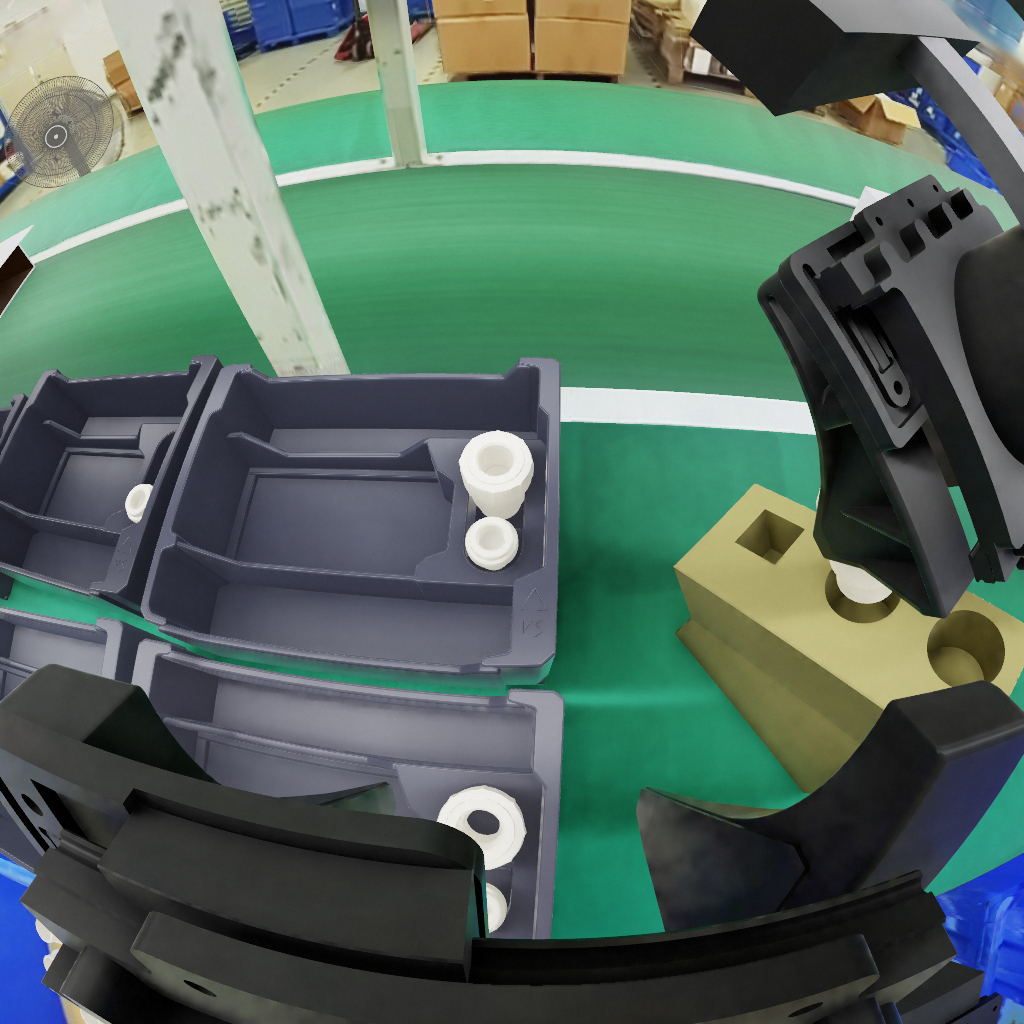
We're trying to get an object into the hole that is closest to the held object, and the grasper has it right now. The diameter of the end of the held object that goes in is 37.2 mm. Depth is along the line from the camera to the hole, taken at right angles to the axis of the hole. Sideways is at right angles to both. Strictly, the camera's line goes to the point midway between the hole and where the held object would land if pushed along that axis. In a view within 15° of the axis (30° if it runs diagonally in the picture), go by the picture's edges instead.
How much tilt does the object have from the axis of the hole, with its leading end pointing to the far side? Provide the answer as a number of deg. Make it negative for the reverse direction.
-1.0
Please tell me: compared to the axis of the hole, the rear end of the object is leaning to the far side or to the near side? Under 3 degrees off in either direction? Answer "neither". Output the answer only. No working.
neither
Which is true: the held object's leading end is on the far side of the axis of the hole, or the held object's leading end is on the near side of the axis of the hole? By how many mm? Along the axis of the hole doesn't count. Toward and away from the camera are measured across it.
3 mm to the far side
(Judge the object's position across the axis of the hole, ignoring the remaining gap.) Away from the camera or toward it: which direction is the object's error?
Away from the camera.
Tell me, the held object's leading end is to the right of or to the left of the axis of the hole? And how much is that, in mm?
1 mm right
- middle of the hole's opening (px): [863, 587]
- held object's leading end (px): [866, 577]
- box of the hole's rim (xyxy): [825, 554, 902, 623]
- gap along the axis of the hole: 4 mm
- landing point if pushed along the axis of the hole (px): [866, 581]
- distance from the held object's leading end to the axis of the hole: 3 mm
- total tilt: 1.4 degrees
